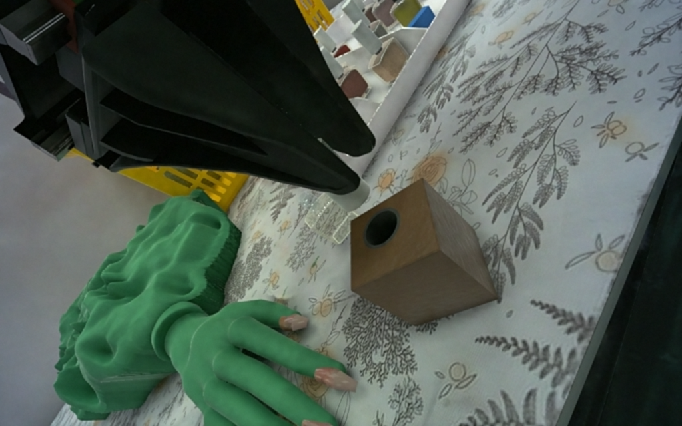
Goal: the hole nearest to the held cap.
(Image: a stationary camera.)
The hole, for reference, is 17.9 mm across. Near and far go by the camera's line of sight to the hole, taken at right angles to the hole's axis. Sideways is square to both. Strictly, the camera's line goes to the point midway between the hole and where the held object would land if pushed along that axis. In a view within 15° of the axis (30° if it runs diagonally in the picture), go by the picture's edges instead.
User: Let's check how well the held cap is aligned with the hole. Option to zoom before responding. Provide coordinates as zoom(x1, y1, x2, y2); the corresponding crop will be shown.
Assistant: zoom(330, 180, 430, 280)
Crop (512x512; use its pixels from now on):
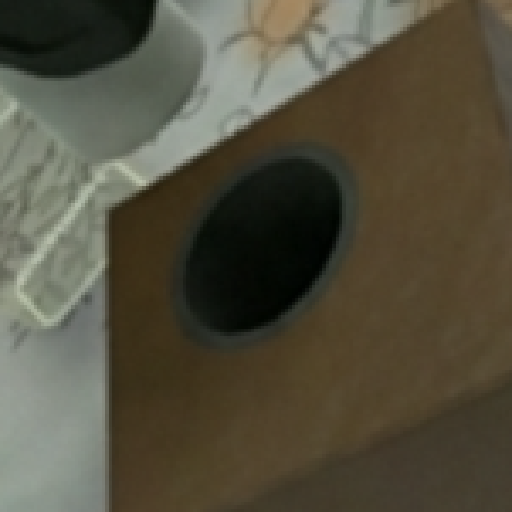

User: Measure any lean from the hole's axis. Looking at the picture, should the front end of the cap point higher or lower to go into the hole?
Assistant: higher

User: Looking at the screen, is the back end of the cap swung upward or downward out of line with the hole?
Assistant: upward

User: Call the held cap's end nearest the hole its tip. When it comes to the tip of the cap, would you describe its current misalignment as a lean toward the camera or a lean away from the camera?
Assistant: Toward

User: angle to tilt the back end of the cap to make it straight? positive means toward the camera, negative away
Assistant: +5°

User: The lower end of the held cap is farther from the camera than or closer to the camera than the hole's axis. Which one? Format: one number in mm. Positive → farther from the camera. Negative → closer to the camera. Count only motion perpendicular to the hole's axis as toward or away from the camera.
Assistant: +5.6
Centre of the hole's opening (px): [261, 244]
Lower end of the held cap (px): [142, 97]
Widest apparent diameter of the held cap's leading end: 177 px
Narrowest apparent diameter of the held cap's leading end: 81 px
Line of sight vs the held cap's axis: 63°
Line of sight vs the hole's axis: 51°
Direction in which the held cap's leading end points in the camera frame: [0.67, 0.59, 0.45]
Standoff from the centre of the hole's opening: 15.8 mm
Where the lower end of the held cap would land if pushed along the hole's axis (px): [256, 187]
